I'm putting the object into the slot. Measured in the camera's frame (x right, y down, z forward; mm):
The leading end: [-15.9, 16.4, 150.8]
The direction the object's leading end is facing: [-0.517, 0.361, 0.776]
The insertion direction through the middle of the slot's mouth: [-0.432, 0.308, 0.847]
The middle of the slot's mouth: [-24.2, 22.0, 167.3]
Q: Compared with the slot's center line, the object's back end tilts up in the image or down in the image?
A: up

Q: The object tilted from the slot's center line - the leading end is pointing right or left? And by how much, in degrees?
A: 6 degrees left

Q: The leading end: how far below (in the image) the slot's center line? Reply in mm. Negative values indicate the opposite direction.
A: 0.3
